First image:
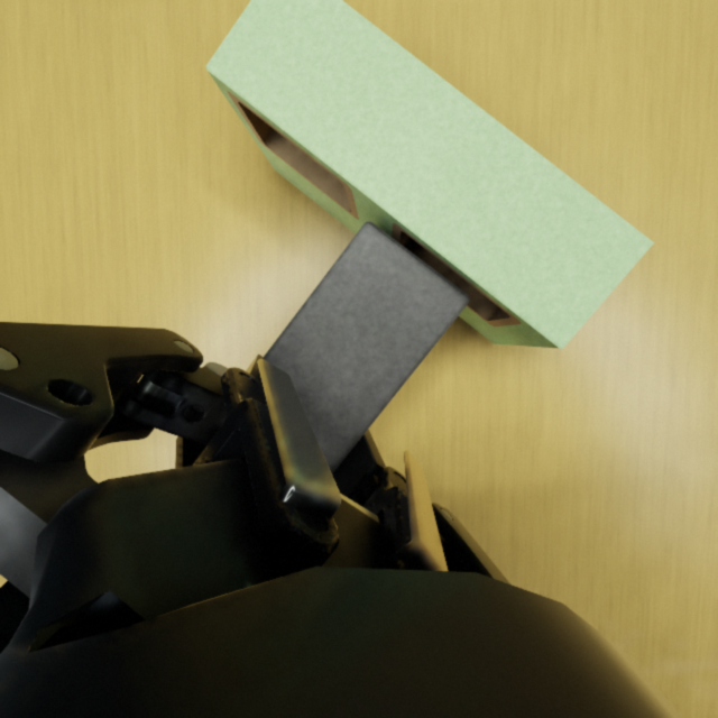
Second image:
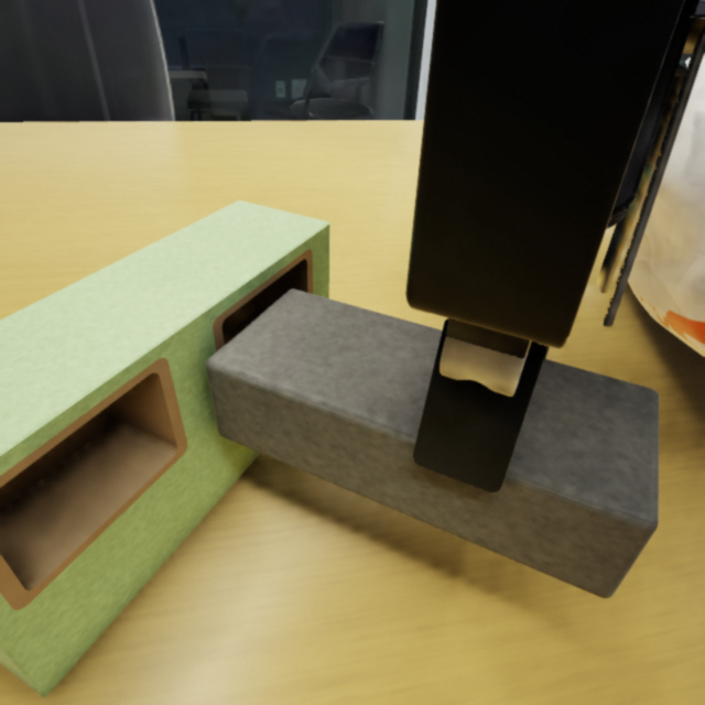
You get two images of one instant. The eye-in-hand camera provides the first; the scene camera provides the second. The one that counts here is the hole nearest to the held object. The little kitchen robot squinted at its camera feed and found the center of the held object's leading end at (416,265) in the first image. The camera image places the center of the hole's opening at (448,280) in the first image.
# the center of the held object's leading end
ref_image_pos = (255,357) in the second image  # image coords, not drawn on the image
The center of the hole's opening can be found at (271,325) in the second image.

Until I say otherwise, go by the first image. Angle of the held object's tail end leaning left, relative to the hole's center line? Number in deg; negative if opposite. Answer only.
-1.1
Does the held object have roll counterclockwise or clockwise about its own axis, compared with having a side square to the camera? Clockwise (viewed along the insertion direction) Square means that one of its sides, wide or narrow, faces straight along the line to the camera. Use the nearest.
counterclockwise
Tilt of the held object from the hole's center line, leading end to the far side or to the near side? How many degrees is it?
0.6 degrees to the far side
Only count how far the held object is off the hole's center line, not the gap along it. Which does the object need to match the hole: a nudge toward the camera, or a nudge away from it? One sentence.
It needs a nudge toward the camera.
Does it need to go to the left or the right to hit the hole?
right
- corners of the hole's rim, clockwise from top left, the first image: (401,229), (512,317), (487,321), (398,250)
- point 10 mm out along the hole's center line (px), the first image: (432,300)
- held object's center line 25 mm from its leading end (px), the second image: (318,379)
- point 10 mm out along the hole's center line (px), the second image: (295,333)
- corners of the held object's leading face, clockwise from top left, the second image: (201,359), (290,285), (294,356), (216,436)
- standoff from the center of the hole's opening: 2 mm
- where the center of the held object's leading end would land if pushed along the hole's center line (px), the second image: (249,355)
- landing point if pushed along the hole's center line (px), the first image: (420,260)
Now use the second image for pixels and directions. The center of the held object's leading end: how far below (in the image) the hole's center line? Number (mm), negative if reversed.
13
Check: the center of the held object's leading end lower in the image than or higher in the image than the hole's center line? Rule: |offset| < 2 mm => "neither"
lower
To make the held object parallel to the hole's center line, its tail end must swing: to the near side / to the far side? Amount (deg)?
0.4 degrees to the near side
